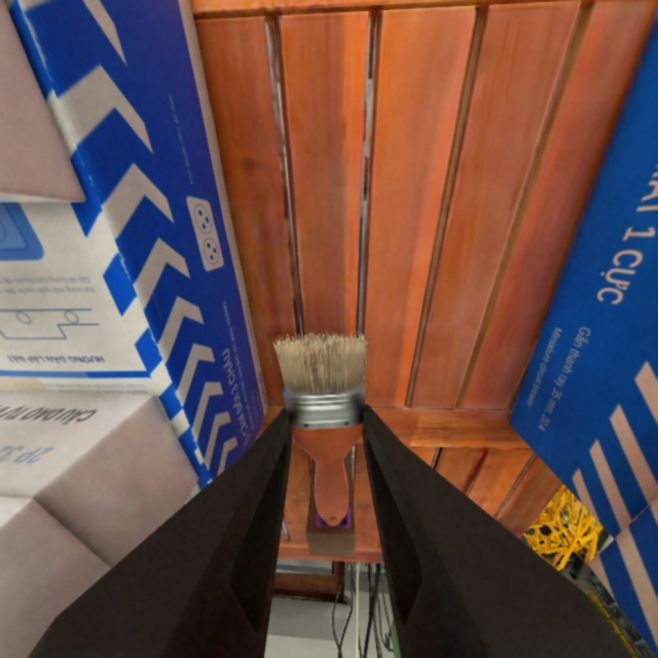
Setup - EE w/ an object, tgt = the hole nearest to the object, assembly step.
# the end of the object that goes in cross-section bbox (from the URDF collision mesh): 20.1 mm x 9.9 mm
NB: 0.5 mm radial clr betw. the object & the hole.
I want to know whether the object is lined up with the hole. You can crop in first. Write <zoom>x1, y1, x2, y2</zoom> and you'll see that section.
<zoom>280, 440, 390, 550</zoom>
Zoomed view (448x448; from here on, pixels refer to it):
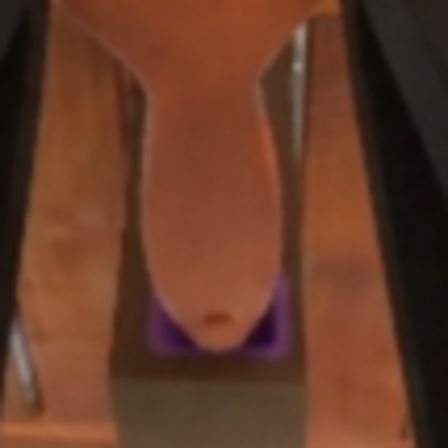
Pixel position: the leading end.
(219, 325)
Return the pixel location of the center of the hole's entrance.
(219, 309)
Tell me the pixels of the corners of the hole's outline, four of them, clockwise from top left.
(165, 273), (274, 276), (276, 348), (160, 345)
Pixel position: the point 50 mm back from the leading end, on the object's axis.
(210, 189)
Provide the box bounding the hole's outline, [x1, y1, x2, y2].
[160, 273, 276, 348]
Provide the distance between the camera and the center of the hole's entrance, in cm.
21.6 cm
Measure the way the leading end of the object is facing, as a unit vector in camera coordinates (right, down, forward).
[0.04, 0.87, 0.49]
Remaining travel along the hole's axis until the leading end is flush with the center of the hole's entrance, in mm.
1.6 mm
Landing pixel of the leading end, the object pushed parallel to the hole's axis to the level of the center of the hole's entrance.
(220, 330)
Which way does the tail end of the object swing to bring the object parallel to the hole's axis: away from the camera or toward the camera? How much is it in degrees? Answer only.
away, 4°
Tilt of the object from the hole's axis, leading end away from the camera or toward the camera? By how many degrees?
away, 4°
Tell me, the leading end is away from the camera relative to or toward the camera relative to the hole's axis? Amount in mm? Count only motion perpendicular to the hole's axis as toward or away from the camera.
toward, 3.1 mm
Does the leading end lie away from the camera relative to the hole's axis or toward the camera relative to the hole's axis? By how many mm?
toward, 3.1 mm
